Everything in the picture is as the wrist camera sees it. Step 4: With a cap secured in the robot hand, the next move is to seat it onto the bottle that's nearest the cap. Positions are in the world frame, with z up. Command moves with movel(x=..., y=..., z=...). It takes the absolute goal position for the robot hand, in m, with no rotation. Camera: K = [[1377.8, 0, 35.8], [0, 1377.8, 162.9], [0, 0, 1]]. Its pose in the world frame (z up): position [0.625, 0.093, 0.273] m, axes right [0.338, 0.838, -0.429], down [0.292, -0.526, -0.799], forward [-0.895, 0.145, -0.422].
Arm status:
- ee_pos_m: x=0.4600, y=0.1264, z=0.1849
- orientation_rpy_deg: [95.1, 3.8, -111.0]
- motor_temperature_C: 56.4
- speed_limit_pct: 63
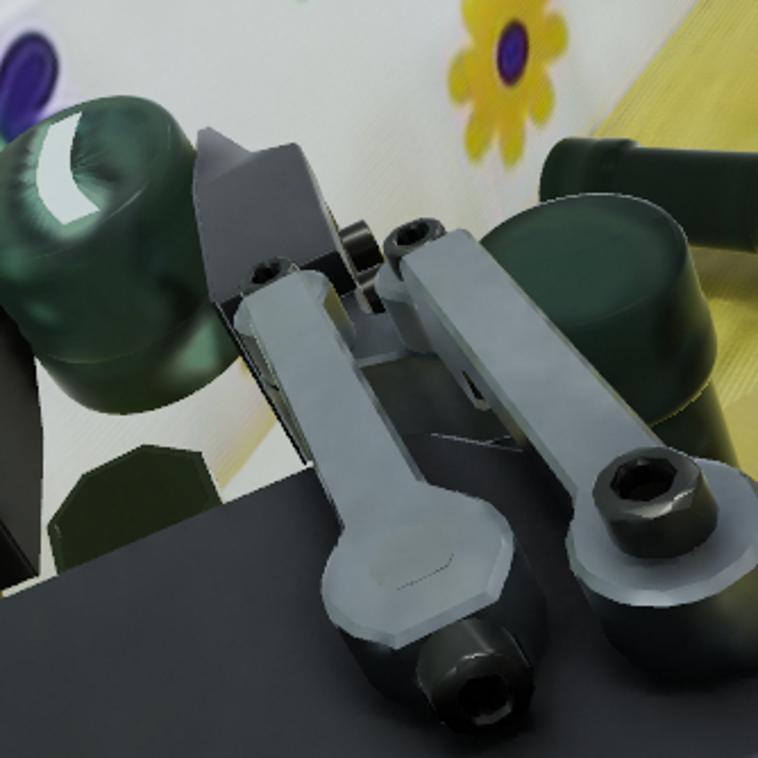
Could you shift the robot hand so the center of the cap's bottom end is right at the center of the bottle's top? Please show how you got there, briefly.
Now at x=0.4600, y=0.1264, z=0.1849
Move by x=-0.0015, y=-0.0160, z=-0.0234
x: 0.4600 - 0.0015 = 0.4585
y: 0.1264 - 0.0160 = 0.1104
z: 0.1849 - 0.0234 = 0.1615
Answer: movel(x=0.4585, y=0.1104, z=0.1615)
